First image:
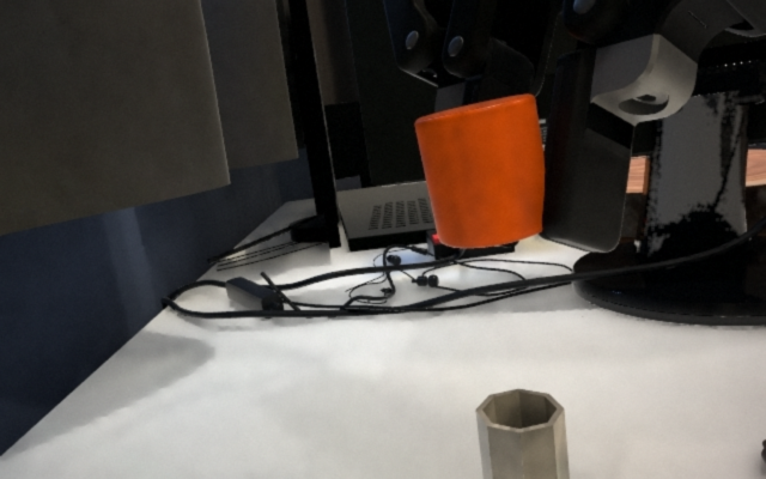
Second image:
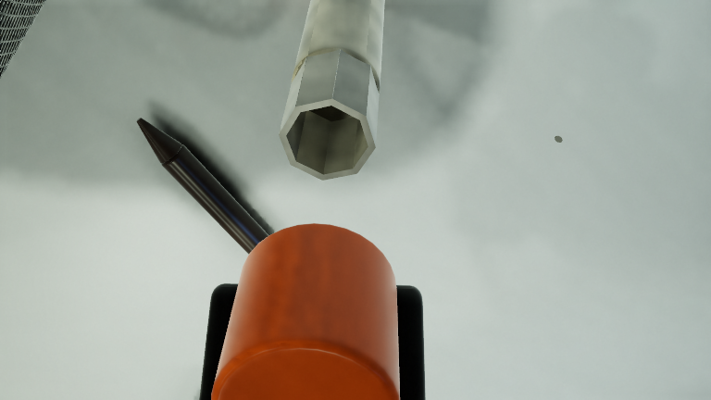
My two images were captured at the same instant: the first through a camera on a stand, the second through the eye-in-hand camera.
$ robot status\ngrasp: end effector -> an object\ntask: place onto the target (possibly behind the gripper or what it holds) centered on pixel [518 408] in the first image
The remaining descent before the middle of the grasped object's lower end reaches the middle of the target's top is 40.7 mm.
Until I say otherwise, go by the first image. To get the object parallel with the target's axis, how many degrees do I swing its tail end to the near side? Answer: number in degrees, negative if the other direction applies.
-2
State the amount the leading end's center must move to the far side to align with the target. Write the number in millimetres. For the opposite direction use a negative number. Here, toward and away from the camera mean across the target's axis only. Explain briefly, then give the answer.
The first image: leading end at (495, 230), target at (518, 408)
The second image: leading end at (318, 285), target at (327, 141)
Let g be the gap along the axis, d the offset away from the first image's camera, and s the offset to the right in the first image
s ≈ -1.3 mm
In the first image it looks 36.3 mm out along the axis: 0.87 g + 0.49 d = 36.3
In the second image it looks 2.3 mm across the axis (right is positive): 0.76 d - 0.65 s = 2.3
Solving: g = 40.6 mm, d = 1.9 mm
Answer: -1.9
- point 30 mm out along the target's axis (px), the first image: (506, 280)
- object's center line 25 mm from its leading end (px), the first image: (474, 113)
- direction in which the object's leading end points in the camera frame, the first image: [0.22, 0.95, 0.23]
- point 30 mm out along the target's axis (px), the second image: (311, 238)
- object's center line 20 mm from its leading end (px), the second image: (308, 377)
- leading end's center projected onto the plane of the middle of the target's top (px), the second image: (339, 144)
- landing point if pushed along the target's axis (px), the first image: (512, 404)
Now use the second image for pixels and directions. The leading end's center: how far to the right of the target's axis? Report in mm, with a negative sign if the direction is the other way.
2.3
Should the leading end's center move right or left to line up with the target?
left
